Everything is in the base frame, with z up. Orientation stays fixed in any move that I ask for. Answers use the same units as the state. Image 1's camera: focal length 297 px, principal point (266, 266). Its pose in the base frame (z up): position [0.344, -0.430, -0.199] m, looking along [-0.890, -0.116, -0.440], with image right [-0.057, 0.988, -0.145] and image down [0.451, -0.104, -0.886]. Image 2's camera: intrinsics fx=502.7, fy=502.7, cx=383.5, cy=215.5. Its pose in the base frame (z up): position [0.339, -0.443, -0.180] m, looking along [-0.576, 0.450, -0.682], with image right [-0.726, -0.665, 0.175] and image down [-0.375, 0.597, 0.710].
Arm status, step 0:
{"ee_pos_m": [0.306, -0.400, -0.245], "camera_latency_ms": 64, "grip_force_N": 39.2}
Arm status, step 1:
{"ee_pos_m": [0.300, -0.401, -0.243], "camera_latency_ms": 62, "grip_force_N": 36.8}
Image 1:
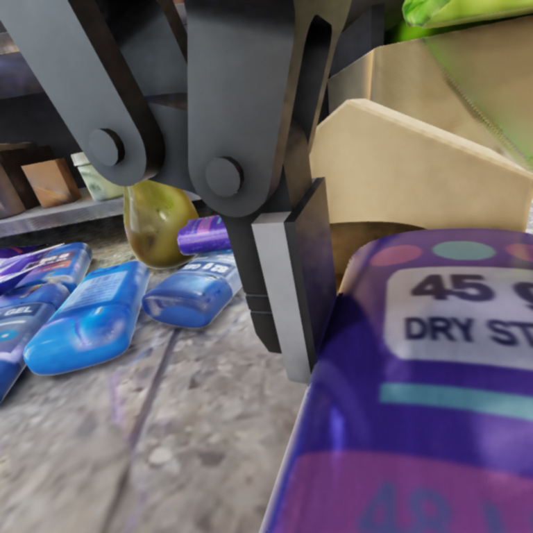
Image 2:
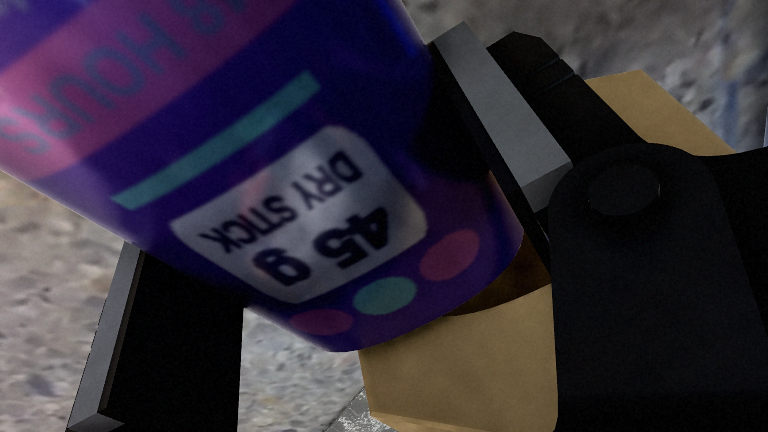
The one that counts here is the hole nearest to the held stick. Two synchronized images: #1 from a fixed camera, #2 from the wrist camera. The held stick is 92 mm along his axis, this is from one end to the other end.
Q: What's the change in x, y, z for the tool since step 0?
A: [-0.006, -0.001, 0.002]
